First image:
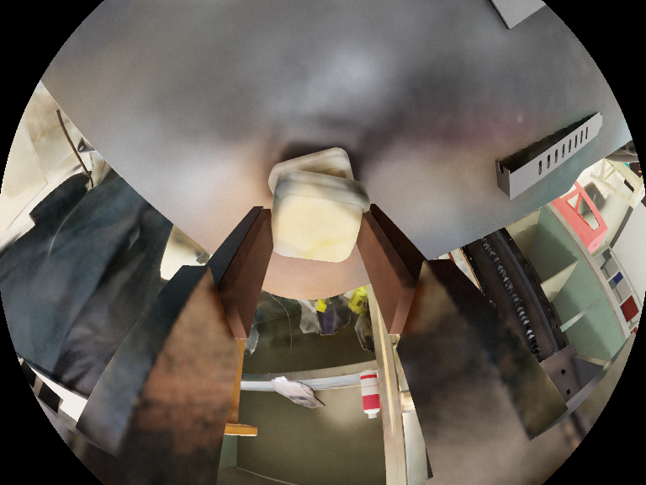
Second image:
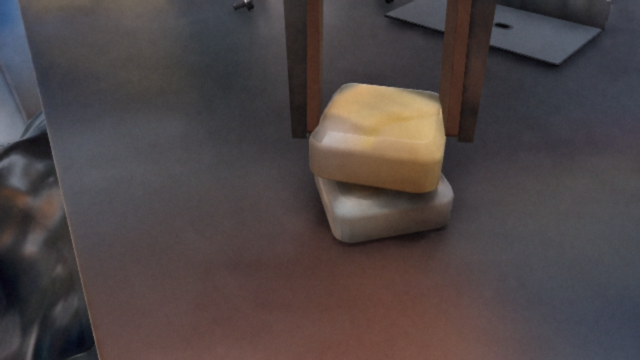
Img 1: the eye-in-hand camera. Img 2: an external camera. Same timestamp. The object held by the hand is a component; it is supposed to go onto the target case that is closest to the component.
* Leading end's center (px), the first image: [316, 210]
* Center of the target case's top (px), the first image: [316, 204]
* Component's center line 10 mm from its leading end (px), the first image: [316, 226]
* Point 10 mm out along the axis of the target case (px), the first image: [316, 220]
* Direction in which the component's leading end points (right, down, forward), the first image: [-0.04, -0.69, 0.72]
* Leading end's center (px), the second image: [380, 152]
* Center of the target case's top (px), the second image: [380, 161]
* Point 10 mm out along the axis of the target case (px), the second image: [382, 131]
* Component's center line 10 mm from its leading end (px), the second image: [382, 120]
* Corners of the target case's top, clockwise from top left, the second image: [317, 139], [412, 126], [452, 186], [341, 203]
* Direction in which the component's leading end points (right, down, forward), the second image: [0.01, 0.81, 0.58]
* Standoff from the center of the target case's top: 3.4 mm
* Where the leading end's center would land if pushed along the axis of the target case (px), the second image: [380, 162]
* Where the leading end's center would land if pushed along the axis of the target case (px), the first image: [316, 205]

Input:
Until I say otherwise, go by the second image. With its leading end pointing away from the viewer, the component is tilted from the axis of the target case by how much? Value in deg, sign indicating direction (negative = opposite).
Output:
-3

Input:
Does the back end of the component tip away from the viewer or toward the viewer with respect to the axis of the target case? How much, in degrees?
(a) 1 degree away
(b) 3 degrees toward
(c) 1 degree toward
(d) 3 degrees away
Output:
d

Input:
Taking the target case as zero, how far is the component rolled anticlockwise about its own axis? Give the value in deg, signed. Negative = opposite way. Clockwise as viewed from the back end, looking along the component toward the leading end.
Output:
-27

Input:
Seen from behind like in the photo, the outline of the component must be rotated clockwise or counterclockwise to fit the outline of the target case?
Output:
counterclockwise

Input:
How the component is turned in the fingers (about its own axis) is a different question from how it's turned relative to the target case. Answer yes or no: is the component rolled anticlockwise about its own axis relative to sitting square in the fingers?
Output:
No

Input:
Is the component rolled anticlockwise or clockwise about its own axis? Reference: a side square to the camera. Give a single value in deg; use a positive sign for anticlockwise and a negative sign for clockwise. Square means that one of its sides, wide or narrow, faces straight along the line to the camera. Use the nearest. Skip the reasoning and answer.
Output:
-8

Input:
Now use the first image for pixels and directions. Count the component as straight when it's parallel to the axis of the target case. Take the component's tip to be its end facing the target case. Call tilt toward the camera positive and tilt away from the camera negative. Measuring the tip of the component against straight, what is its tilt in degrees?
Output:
-3°

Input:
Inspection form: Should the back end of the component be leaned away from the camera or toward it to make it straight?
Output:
The back end should be leaned 3° away from the camera.
